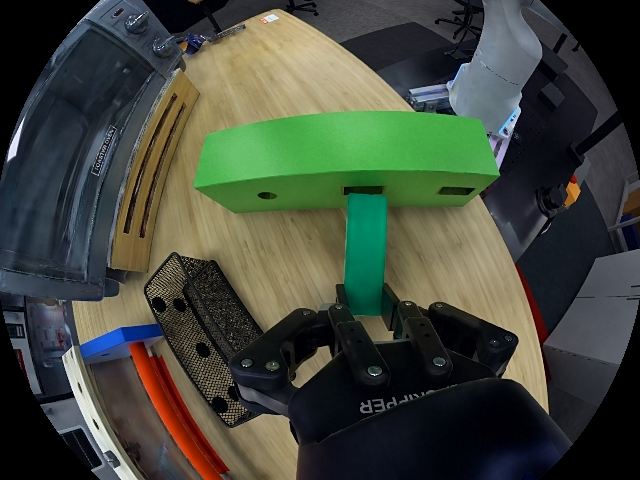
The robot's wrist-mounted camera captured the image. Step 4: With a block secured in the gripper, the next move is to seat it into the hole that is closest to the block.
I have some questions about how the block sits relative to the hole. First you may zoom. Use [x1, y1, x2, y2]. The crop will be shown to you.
[270, 140, 460, 330]
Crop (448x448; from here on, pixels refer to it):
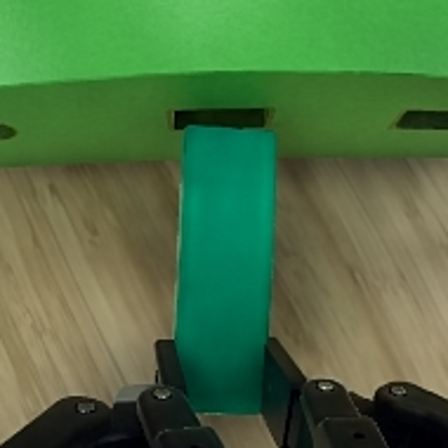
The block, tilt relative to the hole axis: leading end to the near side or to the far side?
Near side
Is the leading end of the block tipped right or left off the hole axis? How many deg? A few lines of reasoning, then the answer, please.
Leading end at (228, 131)
50 mm back along its center line: (222, 286)
If it were straight, that would be at (234, 285)
The difference has a component of 12.4 px left
At about 3.19 px/mm, that's 12.4 / 3.19 = 3.9 mm
Its back end leans asin(3.9 / 50) = 4° that way, so its leading end points right
Final answer: 4° right
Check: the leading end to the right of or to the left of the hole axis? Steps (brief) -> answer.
Leading end at (228, 131), hole at (220, 119)
Gap along the axis ≈ 4.4 mm
Pushed straight in, it lands at (227, 119)
Its miss has a component of 7.1 px right
Scale that way ≈ 3.02 px/mm
Offset = 7.1 / 3.02 = 2.4 mm
Final answer: Right
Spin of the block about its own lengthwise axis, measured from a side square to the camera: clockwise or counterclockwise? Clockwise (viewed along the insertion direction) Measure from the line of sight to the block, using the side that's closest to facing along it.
Clockwise
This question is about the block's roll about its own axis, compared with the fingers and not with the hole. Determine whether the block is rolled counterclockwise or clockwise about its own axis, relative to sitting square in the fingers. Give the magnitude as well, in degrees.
2° counterclockwise
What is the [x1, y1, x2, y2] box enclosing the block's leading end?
[181, 123, 277, 139]
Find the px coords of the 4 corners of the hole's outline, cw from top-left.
(171, 110), (270, 108), (264, 127), (174, 130)
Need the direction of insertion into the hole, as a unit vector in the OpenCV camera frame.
[0.01, -0.98, 0.20]
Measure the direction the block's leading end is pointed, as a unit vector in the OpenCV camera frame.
[0.05, -1.00, 0.04]
